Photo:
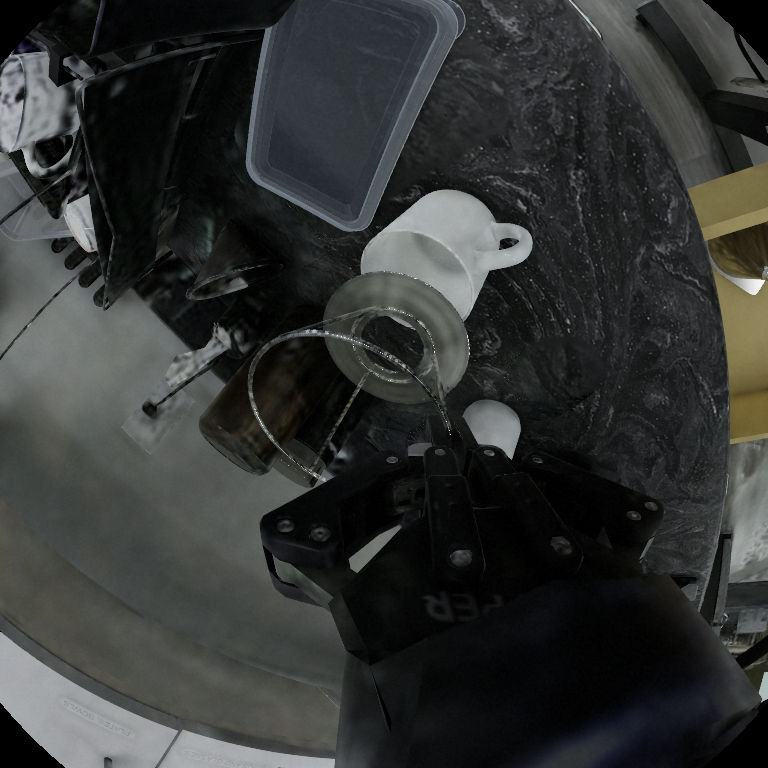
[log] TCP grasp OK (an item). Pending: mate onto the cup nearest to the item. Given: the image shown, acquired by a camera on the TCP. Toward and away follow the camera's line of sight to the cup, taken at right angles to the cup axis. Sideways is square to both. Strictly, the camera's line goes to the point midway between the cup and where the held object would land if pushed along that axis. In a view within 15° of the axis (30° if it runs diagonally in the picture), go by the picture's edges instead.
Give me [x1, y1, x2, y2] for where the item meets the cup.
[210, 150, 550, 490]
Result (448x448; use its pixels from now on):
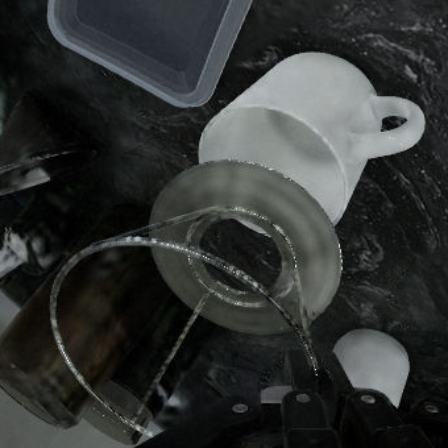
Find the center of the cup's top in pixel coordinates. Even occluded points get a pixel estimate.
(268, 178)
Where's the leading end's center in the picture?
(240, 256)
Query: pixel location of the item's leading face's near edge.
(294, 180)
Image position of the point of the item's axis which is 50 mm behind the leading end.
(202, 319)
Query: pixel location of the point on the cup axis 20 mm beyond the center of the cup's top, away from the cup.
(251, 202)
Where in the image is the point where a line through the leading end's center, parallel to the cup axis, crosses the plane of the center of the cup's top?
(263, 221)
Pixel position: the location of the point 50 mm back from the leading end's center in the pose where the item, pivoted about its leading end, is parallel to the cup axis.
(188, 332)
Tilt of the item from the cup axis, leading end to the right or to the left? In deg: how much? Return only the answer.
Left, 1 degree
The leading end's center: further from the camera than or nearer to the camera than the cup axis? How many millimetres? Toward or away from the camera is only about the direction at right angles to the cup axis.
Further, 28 mm
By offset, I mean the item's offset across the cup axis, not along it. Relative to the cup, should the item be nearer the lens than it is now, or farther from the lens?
Nearer
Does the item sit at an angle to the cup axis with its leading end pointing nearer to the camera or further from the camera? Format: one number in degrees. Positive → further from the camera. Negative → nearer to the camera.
16
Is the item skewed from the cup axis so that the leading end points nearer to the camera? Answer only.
No
